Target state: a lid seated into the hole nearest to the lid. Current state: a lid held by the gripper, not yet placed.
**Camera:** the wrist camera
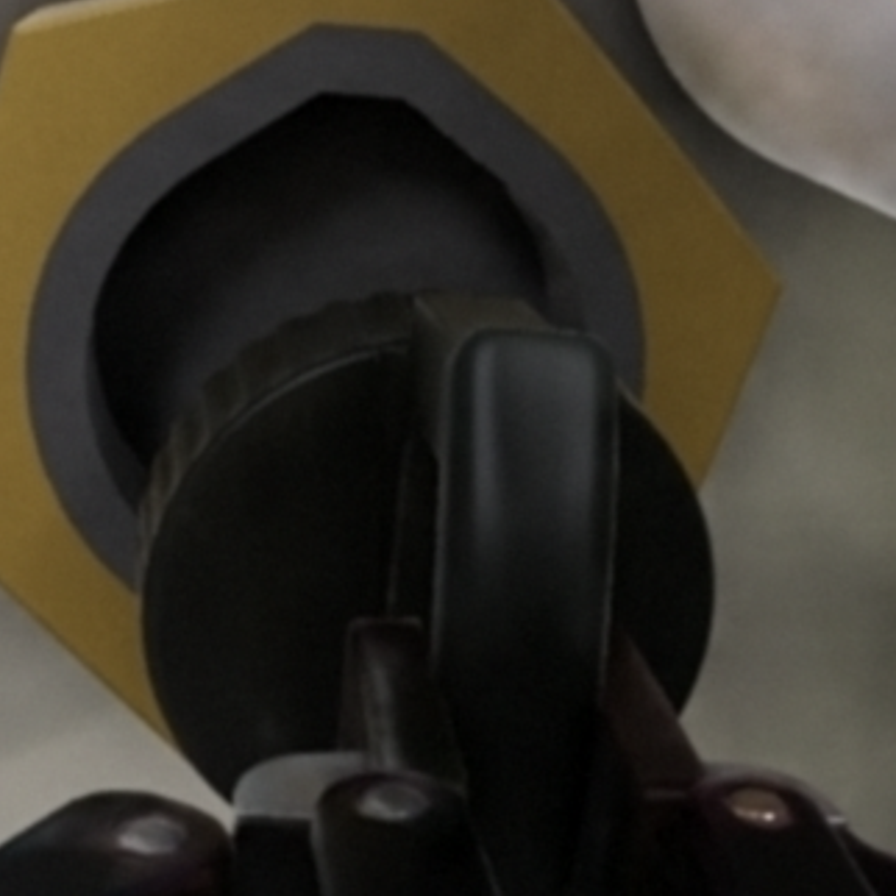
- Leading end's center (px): [409, 554]
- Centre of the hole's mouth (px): [339, 376]
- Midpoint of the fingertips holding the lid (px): [476, 708]
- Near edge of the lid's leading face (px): [317, 303]
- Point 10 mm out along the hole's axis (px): [346, 396]
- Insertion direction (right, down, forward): [-0.08, -0.37, 0.93]
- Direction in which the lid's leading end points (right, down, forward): [-0.09, -0.37, 0.93]
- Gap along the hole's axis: 27 mm
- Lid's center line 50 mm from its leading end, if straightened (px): [475, 738]
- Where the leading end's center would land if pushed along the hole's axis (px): [383, 484]
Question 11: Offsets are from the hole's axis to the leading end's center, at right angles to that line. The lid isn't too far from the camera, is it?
Yes, it is.
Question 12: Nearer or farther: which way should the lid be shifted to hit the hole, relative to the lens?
Nearer
